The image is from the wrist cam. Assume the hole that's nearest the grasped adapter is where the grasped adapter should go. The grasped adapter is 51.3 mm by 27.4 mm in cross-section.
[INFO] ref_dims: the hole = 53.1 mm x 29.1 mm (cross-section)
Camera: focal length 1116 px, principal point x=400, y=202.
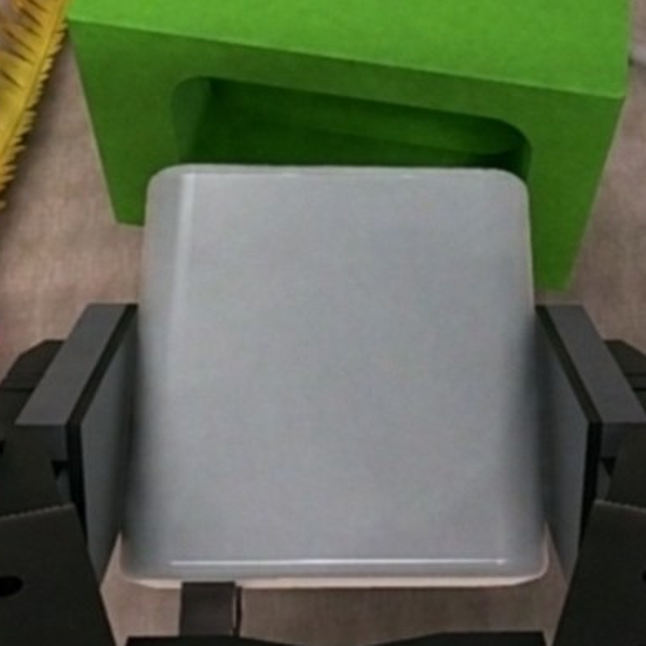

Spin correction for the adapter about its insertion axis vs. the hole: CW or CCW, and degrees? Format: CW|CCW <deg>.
CCW 2
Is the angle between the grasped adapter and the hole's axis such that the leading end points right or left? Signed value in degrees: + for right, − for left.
-12
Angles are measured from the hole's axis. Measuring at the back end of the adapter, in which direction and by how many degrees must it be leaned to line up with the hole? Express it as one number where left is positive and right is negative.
+12°
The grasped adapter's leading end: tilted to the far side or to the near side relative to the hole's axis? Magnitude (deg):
15° to the near side
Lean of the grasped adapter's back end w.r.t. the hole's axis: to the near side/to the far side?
far side
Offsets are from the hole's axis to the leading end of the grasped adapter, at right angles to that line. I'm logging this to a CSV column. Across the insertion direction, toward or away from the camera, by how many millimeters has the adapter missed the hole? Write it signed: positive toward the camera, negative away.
3.4
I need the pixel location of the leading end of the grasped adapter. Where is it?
x=339, y=199
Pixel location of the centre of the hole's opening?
x=348, y=163
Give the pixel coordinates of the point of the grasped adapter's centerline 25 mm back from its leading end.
x=337, y=372
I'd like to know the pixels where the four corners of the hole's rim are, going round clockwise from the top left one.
x=164, y=69, x=539, y=124, x=511, y=246, x=184, y=197
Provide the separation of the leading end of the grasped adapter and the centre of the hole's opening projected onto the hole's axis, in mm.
9.5
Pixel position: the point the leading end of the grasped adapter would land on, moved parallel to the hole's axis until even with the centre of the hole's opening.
x=350, y=149
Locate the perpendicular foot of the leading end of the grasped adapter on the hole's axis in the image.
x=337, y=213
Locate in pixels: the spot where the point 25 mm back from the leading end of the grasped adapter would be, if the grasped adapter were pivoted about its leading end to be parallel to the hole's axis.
x=304, y=349
